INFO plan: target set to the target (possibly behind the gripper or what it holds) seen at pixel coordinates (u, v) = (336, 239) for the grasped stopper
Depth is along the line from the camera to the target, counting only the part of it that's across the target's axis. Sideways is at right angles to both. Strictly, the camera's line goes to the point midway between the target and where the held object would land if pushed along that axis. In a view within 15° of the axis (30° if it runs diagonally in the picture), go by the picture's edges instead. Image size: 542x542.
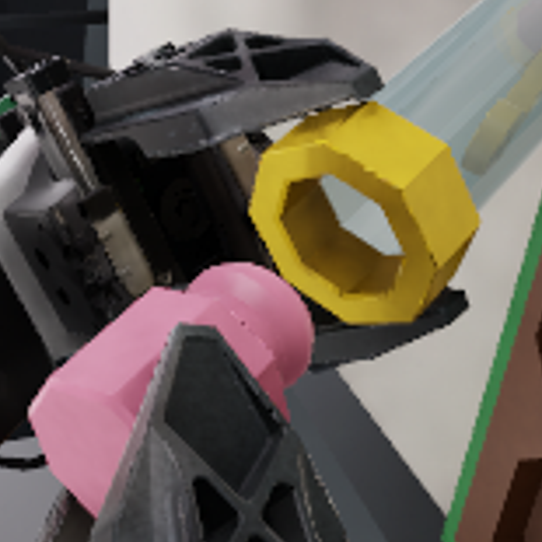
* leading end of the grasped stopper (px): [262, 313]
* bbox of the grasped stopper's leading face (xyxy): [209, 258, 317, 365]
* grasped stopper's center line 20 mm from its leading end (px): [185, 389]
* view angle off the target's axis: 51 degrees
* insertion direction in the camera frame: [0.65, -0.59, 0.49]
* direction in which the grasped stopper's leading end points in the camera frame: [0.60, -0.55, 0.58]
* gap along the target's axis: 22.0 mm
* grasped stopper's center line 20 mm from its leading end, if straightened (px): [179, 394]
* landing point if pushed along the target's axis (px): [342, 235]
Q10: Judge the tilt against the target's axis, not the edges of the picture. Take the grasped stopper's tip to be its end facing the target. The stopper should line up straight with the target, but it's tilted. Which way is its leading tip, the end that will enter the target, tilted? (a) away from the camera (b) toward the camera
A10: a
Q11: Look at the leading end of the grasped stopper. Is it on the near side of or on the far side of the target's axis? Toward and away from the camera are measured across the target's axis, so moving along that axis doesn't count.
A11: near side
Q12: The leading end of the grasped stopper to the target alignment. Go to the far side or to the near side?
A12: far side
